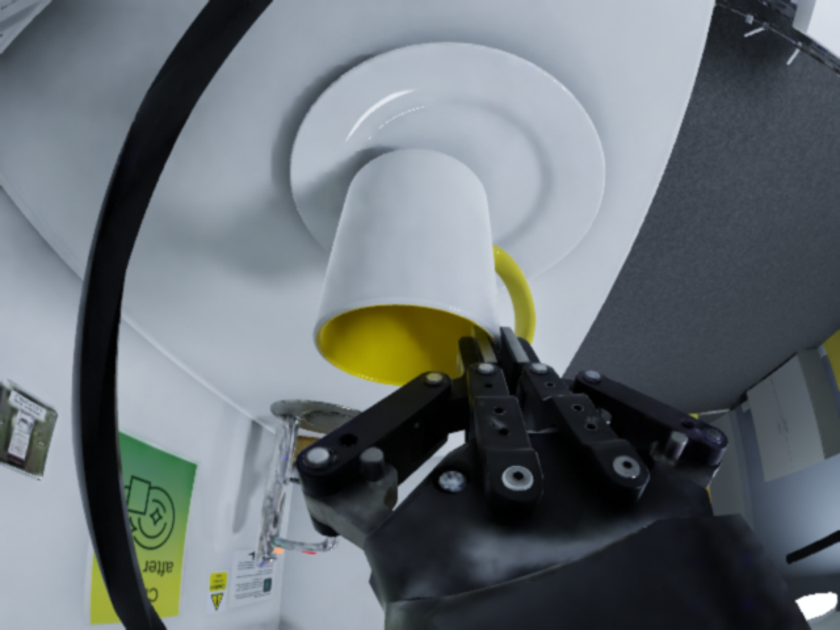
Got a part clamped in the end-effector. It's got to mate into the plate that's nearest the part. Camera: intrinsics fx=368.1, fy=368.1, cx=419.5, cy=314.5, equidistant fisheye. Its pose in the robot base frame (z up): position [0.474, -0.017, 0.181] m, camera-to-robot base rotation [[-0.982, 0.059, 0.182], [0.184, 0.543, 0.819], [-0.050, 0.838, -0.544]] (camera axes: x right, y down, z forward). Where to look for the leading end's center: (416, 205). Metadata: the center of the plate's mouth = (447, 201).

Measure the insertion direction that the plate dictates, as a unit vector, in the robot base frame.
[0.00, 0.00, -1.00]
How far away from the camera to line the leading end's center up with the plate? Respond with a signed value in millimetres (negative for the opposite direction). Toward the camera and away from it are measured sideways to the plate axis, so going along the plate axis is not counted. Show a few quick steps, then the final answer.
Leading end at (416, 205), plate at (447, 201)
Gap along the axis ≈ 1.7 mm
Pushed straight in, it lands at (417, 203)
Its miss has a component of 3.6 px away from the camera
Scale that way ≈ 1.3 px/mm
Offset = 3.6 / 1.3 = 2.8 mm
Answer: -2.8
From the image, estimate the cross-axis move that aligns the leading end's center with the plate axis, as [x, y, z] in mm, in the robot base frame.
[-18.1, 0.8, 0.0]
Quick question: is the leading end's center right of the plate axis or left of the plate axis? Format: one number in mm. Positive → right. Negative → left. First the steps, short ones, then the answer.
Leading end at (416, 205), plate at (447, 201)
Gap along the axis ≈ 1.7 mm
Pushed straight in, it lands at (417, 203)
Its miss has a component of 30.5 px left
Scale that way ≈ 1.7 px/mm
Offset = 30.5 / 1.7 = 17.9 mm
Answer: -17.9
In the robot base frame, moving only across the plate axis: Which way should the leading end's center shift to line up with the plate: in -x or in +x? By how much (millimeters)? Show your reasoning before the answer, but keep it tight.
Move right ≈ 17.9 mm, along [-0.98, 0.19, 0.00]
Move away from the camera ≈ -2.8 mm, along [0.19, 0.98, 0.00]
x: 17.9 × -0.98 + -2.8 × 0.19 = -18.1 mm
Answer: -x, 18.1 mm
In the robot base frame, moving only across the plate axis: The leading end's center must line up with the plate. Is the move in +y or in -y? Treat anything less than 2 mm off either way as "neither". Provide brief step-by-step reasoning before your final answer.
Move right ≈ 17.9 mm, along [-0.98, 0.19, 0.00]
Move away from the camera ≈ -2.8 mm, along [0.19, 0.98, 0.00]
y: 17.9 × 0.19 + -2.8 × 0.98 = 0.7 mm
Answer: neither
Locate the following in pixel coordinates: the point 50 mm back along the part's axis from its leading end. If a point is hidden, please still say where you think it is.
(411, 271)
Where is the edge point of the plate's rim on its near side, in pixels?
(458, 52)
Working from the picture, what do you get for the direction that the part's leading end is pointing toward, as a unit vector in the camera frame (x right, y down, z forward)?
[0.05, -0.85, 0.53]
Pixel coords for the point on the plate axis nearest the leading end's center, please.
(447, 203)
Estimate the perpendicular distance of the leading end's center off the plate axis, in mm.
18.1 mm
